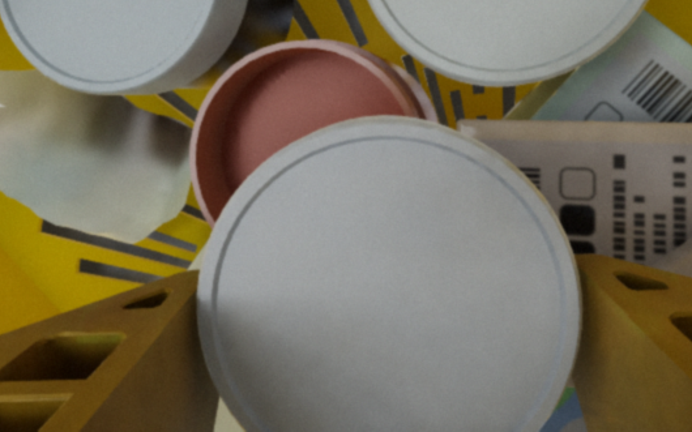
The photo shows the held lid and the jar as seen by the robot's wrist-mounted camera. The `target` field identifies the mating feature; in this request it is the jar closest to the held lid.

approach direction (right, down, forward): [0.18, -0.04, 0.98]
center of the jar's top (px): [301, 162]
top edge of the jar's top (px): [301, 39]
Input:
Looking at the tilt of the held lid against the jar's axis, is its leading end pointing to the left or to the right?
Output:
left
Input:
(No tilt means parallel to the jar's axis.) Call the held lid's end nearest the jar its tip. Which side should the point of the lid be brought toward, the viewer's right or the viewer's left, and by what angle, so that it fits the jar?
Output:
The viewer's right, 8°
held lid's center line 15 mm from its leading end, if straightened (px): [371, 313]
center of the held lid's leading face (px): [386, 278]
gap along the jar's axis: 16.2 mm
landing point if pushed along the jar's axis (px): [397, 251]
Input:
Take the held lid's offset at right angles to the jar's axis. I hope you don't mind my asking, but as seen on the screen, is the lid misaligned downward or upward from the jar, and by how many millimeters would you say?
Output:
Downward, 17.1 mm
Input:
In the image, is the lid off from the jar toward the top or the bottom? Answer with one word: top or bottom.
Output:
bottom
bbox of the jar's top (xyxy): [189, 41, 422, 280]
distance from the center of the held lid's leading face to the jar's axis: 25.7 mm
